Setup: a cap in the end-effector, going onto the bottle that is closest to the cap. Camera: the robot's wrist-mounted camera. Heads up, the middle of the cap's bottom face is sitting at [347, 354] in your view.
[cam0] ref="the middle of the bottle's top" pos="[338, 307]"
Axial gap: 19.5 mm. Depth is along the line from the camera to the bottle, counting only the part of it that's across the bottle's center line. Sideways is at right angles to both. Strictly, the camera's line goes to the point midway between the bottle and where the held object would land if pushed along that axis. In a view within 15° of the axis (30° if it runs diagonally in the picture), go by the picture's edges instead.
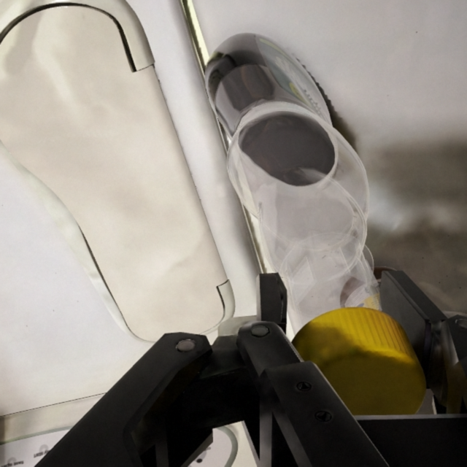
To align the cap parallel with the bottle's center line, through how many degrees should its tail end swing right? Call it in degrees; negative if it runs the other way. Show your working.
Leading end at [347, 354]
10 mm back along its center line: [355, 380]
If it were straight, that would be at [356, 381]
The difference has a component of 0.4 px left
At about 3.74 px/mm, that's 0.4 / 3.74 = 0.1 mm
Its tail end leans asin(0.1 / 10) = 1° that way, so its leading end points right
Answer: 1

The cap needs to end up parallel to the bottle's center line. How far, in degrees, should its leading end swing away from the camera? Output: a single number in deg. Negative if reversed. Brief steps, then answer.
If it were straight, the cap would be seen about 49° from end-on
It's seen about 45° from end-on
Its tail end leans 49 - 45 = 4° closer to the camera, so its leading end points farther from the camera
Answer: -4
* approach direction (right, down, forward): [-0.05, -0.54, 0.84]
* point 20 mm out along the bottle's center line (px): [354, 354]
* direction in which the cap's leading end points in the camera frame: [-0.01, -0.48, 0.87]
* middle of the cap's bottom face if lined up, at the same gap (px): [353, 352]
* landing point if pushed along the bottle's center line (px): [332, 308]
